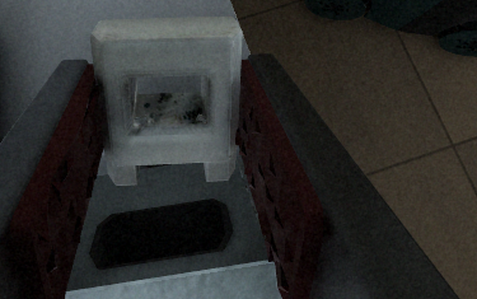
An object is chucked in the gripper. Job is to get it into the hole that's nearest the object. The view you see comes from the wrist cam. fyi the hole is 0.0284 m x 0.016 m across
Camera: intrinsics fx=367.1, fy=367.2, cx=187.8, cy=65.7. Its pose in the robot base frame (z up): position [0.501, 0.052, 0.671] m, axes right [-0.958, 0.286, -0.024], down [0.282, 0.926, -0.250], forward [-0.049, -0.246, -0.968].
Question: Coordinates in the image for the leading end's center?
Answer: (172, 171)

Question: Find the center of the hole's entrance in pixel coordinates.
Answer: (161, 230)

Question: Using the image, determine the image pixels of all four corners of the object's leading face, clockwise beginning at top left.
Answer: (115, 158), (227, 153), (235, 185), (108, 191)

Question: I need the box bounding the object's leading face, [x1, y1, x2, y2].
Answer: [108, 153, 235, 191]

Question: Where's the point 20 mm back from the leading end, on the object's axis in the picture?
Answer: (168, 89)

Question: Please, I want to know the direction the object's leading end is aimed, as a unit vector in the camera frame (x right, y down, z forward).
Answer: [0.02, 0.92, 0.39]

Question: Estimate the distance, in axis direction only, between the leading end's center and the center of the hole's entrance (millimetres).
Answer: 13 mm

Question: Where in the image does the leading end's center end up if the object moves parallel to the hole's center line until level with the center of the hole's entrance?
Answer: (180, 222)

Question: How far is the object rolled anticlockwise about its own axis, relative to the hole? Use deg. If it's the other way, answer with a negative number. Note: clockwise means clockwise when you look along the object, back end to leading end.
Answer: -1

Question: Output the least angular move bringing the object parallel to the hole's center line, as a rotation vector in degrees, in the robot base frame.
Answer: [9, 2, 6]

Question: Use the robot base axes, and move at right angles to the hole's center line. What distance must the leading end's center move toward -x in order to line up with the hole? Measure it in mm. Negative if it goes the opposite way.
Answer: -4

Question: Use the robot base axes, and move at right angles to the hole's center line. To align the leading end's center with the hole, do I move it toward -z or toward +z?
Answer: +z

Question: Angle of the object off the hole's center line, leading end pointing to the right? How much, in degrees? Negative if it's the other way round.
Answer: -6

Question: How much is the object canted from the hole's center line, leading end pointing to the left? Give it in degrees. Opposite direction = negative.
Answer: 6

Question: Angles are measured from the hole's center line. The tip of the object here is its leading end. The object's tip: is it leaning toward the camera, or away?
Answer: away

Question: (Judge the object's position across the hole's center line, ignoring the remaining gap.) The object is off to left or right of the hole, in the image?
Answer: Right

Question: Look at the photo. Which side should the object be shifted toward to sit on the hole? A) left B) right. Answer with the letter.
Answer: A

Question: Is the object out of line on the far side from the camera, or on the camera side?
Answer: On the far side from the camera, 1 mm.

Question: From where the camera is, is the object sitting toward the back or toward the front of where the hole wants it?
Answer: back

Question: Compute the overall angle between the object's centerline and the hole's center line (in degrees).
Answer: 10°
